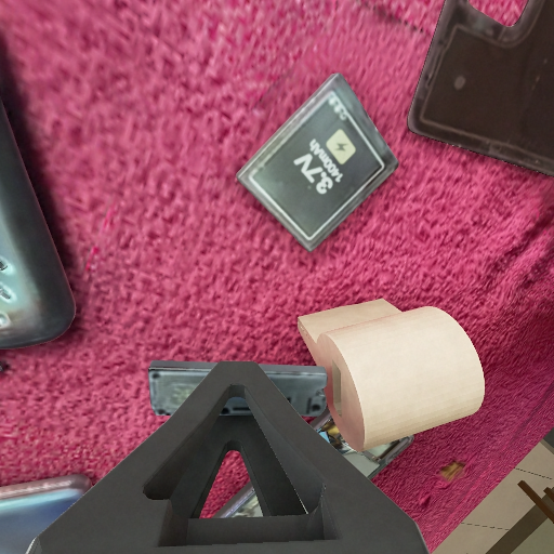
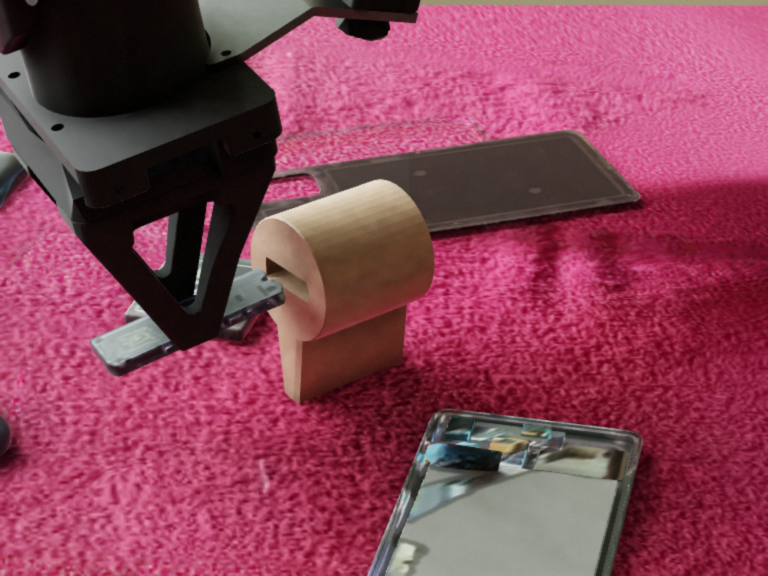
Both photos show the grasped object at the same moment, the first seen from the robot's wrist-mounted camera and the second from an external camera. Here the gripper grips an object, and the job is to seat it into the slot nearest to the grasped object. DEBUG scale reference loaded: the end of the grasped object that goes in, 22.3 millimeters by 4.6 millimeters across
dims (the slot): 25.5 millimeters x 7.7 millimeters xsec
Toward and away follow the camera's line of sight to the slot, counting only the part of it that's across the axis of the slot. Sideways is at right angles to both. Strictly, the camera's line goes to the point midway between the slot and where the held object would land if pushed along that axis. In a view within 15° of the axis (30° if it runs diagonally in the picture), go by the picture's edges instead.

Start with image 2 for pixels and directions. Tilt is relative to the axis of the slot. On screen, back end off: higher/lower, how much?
Lower, 3.6°
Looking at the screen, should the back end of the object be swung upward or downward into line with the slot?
upward
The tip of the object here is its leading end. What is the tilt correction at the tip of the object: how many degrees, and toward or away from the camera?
15.4° away from the camera
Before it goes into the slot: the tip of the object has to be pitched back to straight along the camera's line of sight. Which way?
Away from the lens
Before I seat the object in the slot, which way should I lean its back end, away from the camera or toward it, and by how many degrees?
Toward the camera, by 15.4 degrees.
